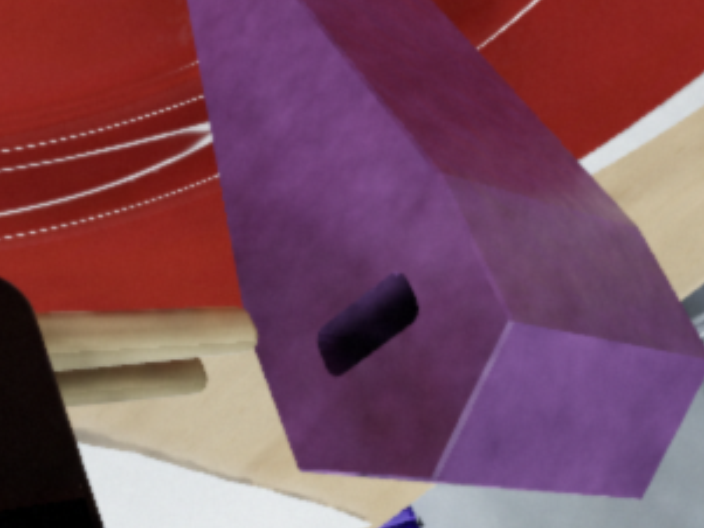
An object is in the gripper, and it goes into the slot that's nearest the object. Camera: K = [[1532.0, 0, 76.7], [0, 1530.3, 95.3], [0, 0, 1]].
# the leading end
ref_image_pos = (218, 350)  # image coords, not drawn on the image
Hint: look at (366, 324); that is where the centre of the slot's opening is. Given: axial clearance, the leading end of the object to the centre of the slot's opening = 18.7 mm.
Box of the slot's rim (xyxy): [317, 272, 418, 375]
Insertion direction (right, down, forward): [0.77, 0.21, 0.60]
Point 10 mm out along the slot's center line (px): (298, 312)
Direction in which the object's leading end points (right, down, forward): [0.75, 0.06, 0.65]
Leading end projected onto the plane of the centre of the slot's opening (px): (349, 370)
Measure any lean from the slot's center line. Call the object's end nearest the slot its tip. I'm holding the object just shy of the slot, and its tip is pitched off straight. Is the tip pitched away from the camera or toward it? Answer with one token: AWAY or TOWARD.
AWAY
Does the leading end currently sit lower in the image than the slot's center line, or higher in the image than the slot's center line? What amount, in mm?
4.8 mm lower
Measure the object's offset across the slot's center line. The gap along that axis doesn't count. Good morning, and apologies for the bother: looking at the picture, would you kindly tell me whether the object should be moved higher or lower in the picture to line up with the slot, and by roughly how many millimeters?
Higher, by 4.8 mm
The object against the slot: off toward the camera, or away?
away
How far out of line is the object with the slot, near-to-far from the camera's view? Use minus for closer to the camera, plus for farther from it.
+1.4 mm
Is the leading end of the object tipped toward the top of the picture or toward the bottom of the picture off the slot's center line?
Up
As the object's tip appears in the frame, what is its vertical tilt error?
Tip tilted up
